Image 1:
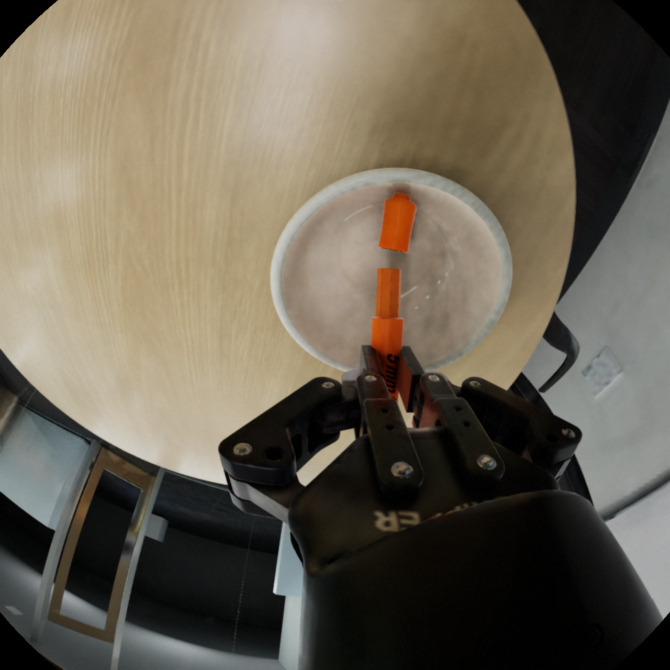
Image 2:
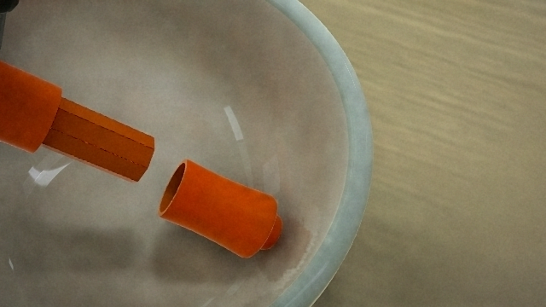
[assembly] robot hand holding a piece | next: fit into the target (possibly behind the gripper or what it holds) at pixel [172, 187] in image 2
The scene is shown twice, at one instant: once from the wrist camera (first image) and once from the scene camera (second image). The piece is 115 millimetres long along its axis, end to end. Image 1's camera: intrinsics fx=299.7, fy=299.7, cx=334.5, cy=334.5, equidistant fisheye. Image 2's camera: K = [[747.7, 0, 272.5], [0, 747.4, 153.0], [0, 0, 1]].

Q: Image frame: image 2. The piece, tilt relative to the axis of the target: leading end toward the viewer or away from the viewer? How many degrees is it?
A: 10.5° away
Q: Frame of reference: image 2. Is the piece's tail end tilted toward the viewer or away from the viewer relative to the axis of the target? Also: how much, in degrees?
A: 10.5° toward
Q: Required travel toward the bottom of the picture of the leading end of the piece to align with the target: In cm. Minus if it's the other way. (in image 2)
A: 0.33
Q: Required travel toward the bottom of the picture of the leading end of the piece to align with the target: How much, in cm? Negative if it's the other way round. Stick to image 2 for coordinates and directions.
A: 0.33
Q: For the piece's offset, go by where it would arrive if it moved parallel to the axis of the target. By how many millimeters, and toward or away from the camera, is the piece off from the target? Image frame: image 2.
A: 4.1 mm toward the camera.
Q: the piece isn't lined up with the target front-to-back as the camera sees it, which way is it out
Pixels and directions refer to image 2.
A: forward, toward the camera
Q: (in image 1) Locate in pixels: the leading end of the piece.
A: (389, 269)
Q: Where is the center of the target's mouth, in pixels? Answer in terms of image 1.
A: (393, 249)
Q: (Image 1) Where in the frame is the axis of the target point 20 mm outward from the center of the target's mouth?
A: (386, 284)
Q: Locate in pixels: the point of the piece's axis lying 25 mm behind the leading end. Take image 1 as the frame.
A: (388, 314)
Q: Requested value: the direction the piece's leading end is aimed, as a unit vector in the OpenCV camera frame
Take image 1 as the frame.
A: [0.03, -0.99, -0.14]
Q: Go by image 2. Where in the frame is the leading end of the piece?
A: (142, 159)
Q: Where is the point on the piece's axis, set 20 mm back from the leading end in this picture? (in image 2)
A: (72, 130)
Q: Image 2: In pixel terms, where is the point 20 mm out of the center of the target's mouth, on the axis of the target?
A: (105, 156)
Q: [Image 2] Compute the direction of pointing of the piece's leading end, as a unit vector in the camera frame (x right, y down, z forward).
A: [0.80, 0.37, 0.46]
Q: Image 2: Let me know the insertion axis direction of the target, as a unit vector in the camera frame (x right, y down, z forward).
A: [0.86, 0.43, 0.29]
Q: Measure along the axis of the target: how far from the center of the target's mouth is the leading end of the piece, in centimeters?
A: 1.12 cm
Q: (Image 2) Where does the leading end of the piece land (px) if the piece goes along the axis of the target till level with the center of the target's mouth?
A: (180, 177)
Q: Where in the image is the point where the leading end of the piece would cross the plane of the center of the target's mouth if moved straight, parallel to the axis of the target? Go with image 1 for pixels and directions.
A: (393, 249)
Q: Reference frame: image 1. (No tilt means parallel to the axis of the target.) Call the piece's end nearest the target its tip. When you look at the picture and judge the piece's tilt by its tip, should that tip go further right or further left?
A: The tip should go further right.
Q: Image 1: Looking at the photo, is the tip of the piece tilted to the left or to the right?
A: To the left.
